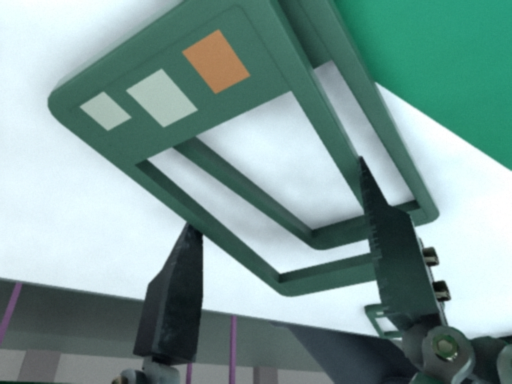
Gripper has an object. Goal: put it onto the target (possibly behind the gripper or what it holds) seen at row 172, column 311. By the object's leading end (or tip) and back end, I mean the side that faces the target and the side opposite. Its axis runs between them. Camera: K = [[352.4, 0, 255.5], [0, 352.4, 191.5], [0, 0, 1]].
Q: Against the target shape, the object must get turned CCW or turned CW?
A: CCW
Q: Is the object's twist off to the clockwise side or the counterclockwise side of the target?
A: clockwise
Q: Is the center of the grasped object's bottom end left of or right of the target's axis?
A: left
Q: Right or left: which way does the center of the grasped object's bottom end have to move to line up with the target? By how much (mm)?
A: right, 16.4 mm
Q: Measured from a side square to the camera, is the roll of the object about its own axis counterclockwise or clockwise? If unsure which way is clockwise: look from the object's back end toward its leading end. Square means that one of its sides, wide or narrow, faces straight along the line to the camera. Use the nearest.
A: counterclockwise
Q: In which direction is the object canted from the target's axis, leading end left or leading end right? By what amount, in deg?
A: right, 1°
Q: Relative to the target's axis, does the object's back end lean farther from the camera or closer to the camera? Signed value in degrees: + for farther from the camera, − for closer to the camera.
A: -7
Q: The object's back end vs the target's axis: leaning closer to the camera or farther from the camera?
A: closer
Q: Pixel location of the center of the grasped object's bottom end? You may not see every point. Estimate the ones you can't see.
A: (275, 197)
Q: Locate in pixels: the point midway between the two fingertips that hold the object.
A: (269, 184)
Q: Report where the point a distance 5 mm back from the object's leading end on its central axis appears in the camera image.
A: (275, 206)
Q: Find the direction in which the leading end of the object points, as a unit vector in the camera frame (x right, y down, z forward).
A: [0.03, -0.77, 0.63]
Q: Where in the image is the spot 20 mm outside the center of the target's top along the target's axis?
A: (316, 212)
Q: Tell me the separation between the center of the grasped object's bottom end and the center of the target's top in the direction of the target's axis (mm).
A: 11.8 mm
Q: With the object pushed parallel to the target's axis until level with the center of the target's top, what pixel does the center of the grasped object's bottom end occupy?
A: (274, 174)
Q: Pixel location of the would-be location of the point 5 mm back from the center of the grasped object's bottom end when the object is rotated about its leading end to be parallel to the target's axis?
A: (275, 207)
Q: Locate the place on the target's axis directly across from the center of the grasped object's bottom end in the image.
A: (314, 195)
